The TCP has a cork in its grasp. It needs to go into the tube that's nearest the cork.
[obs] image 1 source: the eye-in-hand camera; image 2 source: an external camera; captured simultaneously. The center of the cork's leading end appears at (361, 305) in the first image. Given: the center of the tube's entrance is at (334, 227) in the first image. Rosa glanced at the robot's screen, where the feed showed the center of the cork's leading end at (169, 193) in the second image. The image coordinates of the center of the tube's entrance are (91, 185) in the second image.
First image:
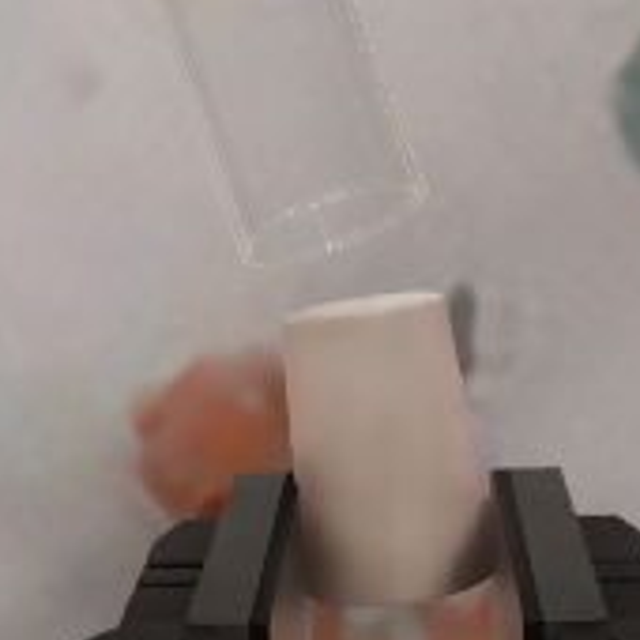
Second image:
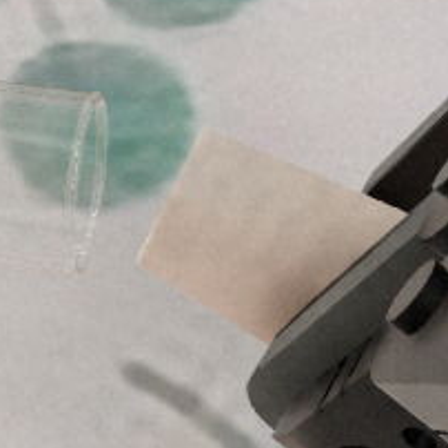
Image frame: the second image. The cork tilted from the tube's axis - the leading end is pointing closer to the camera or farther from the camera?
Closer
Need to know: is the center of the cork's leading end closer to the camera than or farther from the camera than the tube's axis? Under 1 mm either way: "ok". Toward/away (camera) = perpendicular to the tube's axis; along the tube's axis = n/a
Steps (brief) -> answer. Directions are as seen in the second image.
The second image: leading end at (169, 193), tube at (91, 185)
The first image: leading end at (361, 305), tube at (334, 227)
Let g be the gap along the axis, d the offset away from the second image's camera, and s the offset downward in the second image
s ≈ -0.2 mm
In the second image it looks 8.1 mm out along the axis: 0.99 g + 0.15 d = 8.1
In the first image it looks -0.1 mm across the axis (right is positive): 0.67 d - 0.74 s = -0.1
Solving: g = 8.2 mm, d = -0.4 mm
So: ok
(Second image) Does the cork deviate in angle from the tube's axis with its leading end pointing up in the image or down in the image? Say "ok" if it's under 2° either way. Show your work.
Leading end at (169, 193)
10 mm back along its center line: (256, 239)
If it were straight, that would be at (266, 206)
The difference has a component of 33.7 px down in the image
At about 9.89 px/mm, that's 33.7 / 9.89 = 3.4 mm
Its rear end leans asin(3.4 / 10) = 20° that way, so its leading end points up in the image
So: Up
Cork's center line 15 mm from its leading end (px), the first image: (385, 457)
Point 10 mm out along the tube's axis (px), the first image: (369, 321)
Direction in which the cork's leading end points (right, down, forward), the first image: [-0.15, -0.99, -0.06]
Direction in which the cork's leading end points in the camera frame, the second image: [-0.88, -0.45, 0.15]
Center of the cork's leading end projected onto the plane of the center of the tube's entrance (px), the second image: (91, 183)
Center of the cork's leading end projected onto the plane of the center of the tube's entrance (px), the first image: (333, 226)
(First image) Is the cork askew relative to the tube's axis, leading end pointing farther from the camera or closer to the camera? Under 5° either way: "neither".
Closer
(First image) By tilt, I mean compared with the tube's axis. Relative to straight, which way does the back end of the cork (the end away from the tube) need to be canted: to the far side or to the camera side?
Camera side
